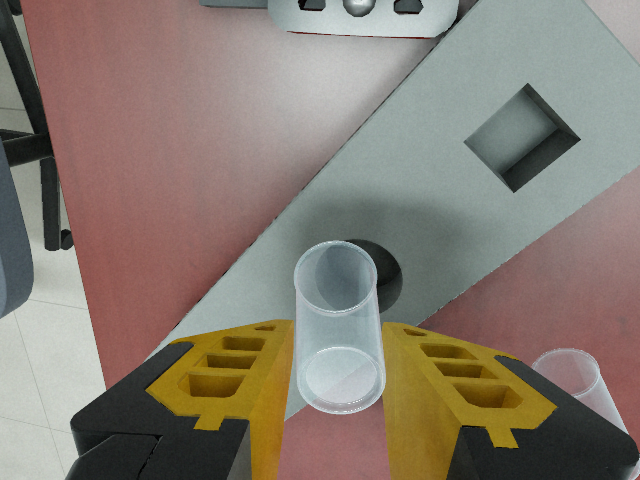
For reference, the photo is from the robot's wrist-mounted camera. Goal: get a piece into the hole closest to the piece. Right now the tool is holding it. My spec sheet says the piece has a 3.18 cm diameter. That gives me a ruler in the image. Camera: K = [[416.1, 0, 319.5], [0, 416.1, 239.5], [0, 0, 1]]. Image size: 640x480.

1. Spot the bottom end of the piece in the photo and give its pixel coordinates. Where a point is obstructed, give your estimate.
[335, 277]
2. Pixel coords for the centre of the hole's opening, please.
[357, 279]
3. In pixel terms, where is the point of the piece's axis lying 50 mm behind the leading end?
[340, 368]
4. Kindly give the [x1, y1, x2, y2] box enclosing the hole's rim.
[314, 239, 402, 316]
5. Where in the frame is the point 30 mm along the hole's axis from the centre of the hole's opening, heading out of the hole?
[346, 322]
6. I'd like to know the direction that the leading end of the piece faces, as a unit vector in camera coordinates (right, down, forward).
[0.01, -0.41, 0.91]
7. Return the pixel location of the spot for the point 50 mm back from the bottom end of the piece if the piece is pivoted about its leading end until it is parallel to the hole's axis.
[303, 364]
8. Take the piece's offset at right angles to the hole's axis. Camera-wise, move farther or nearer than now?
Farther
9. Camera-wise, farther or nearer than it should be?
Nearer
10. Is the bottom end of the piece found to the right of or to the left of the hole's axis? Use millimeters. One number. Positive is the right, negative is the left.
-8.6
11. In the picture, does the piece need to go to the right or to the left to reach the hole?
It needs to go to the right.
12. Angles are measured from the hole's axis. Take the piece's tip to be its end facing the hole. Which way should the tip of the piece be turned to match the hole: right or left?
Right
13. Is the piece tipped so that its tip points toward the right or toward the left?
Its tip points toward the left.
